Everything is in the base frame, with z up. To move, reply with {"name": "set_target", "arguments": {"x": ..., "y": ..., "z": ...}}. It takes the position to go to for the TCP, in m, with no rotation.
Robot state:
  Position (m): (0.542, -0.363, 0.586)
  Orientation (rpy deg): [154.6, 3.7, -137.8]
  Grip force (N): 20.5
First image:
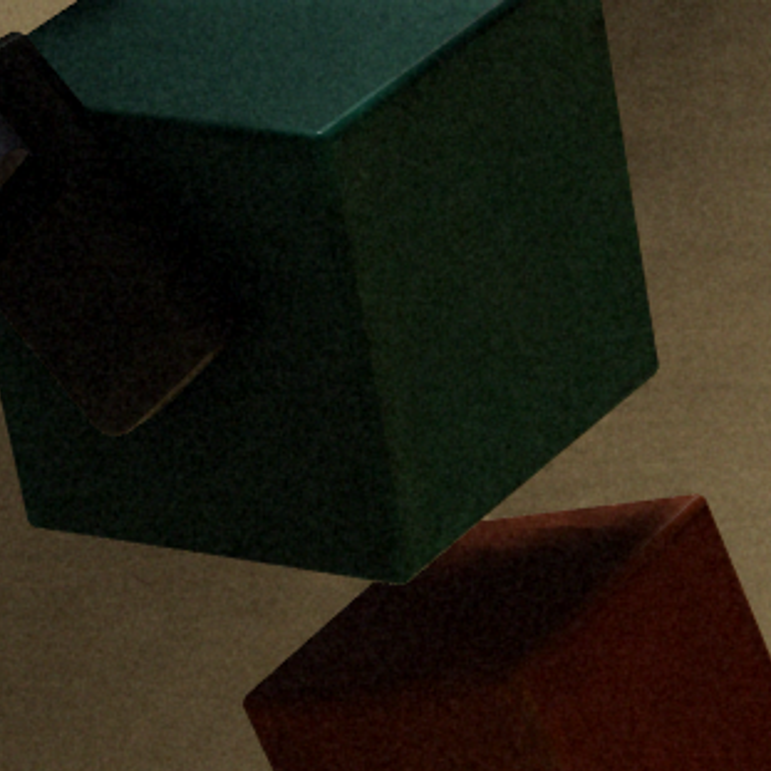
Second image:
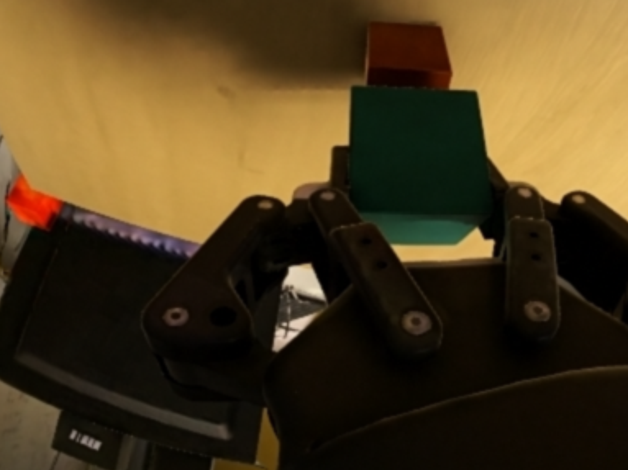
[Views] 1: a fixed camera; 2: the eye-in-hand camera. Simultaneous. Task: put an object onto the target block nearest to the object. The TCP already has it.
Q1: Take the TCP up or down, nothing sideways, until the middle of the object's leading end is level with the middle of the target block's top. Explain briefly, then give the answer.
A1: Now at (0.542, -0.363, 0.586)
Move by (0.000, 0.000, -0.019)
x: 0.542 + 0.000 = 0.542
y: -0.363 + 0.000 = -0.363
z: 0.586 - 0.019 = 0.567
Final answer: {"name": "set_target", "arguments": {"x": 0.542, "y": -0.363, "z": 0.567}}
